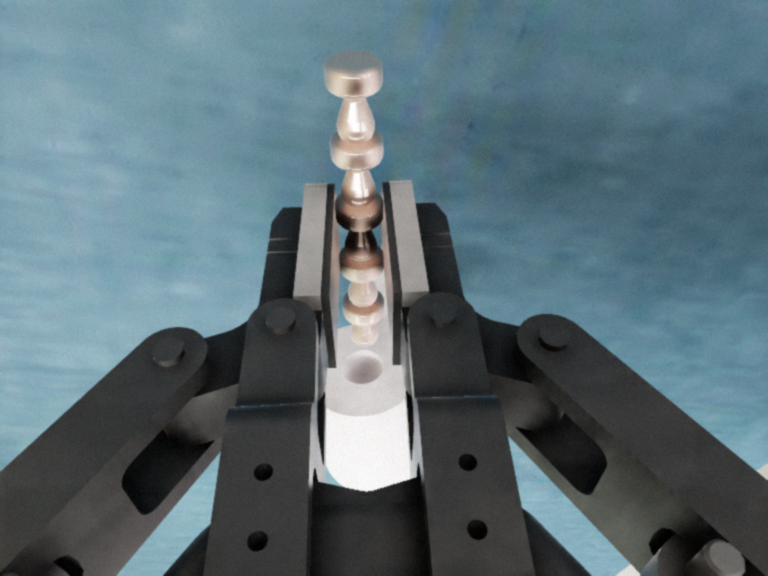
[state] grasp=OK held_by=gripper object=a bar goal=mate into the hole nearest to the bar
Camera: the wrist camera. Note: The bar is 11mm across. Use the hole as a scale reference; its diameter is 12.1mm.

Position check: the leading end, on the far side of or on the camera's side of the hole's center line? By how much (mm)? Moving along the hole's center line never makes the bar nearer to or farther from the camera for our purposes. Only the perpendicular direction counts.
1.8 mm to the far side
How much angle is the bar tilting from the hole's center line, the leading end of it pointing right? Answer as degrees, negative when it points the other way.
-3
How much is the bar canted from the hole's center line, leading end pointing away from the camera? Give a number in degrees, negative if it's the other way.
1
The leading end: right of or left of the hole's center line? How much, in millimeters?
1.7 mm right
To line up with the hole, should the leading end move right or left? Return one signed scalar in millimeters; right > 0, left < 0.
-1.7
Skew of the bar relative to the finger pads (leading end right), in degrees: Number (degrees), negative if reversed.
0
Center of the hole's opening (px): [362, 366]
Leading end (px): [364, 339]
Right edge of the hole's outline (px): [383, 363]
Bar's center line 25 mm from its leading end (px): [362, 274]
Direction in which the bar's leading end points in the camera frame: [0.00, 0.70, 0.71]
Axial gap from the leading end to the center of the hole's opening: 9.8 mm
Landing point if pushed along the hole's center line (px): [367, 360]
